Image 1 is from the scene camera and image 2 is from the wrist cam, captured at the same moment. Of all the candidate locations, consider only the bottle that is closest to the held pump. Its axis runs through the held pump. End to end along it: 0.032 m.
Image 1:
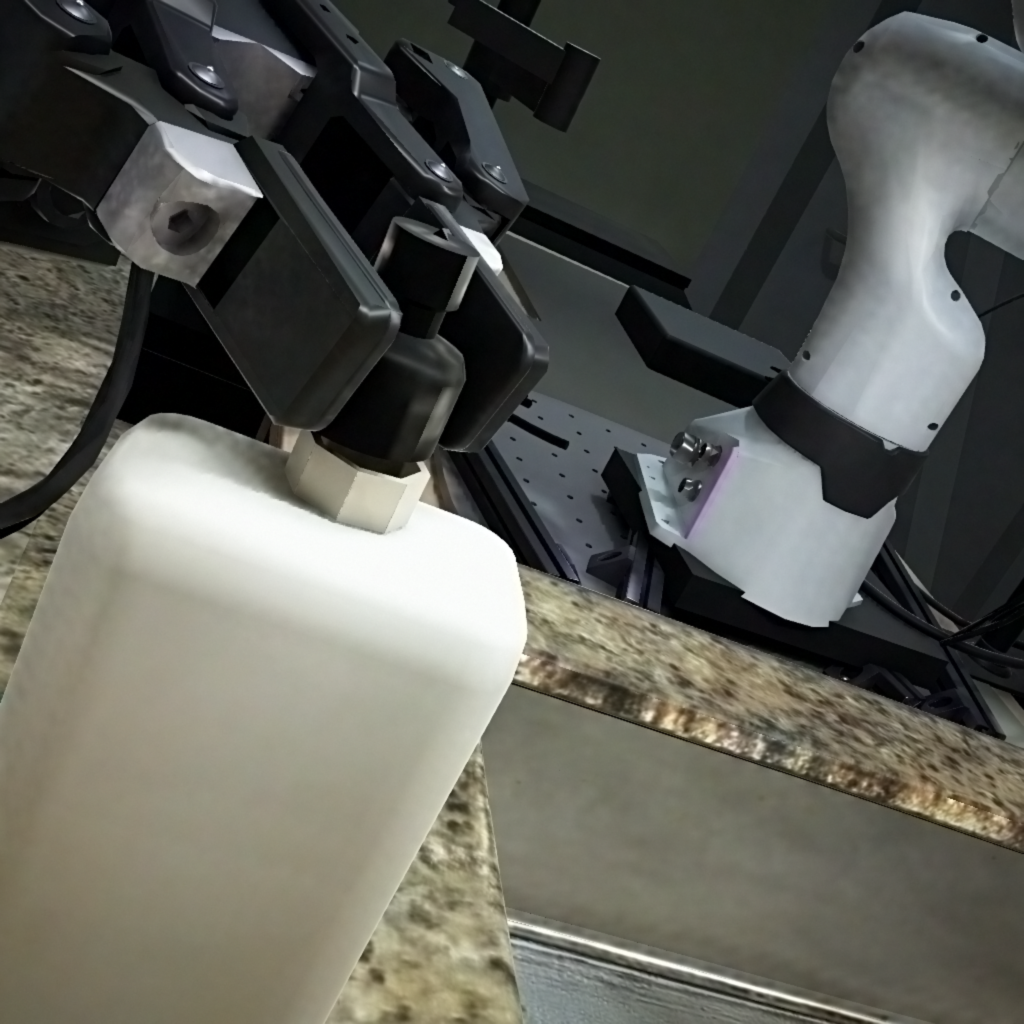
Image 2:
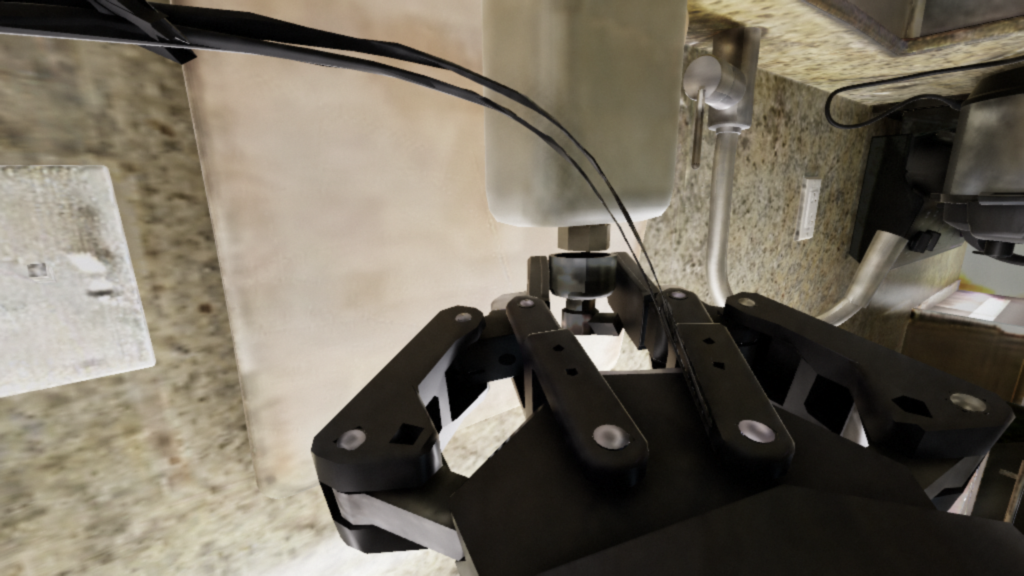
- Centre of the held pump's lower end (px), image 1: (358, 426)
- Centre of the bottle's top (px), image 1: (368, 447)
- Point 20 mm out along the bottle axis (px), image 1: (423, 327)
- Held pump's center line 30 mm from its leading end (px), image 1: (437, 239)
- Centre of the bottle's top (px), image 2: (583, 247)
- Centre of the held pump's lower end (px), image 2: (582, 253)
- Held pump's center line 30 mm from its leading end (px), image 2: (579, 329)
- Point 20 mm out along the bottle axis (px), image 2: (581, 298)
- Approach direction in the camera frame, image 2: [0.00, -0.97, -0.23]
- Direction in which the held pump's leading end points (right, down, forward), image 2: [0.00, -0.98, -0.20]
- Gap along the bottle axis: 1.8 mm
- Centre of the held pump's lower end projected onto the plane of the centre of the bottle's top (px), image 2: (582, 248)
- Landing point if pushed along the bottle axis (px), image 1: (353, 437)

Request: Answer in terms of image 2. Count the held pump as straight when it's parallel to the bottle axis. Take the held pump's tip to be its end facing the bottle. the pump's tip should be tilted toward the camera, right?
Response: yes

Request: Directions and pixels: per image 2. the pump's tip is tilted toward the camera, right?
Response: no

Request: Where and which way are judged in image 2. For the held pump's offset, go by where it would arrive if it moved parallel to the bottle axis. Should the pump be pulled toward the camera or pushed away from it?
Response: pushed

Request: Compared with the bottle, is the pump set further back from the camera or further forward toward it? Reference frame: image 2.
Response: Further forward

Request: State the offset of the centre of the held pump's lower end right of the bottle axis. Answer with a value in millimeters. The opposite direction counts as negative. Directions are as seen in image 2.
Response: -0.4

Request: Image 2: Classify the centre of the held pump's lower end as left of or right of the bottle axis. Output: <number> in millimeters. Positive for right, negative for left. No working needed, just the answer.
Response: -0.4

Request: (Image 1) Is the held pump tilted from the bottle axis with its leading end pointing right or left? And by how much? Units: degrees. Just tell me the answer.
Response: Right, 1°
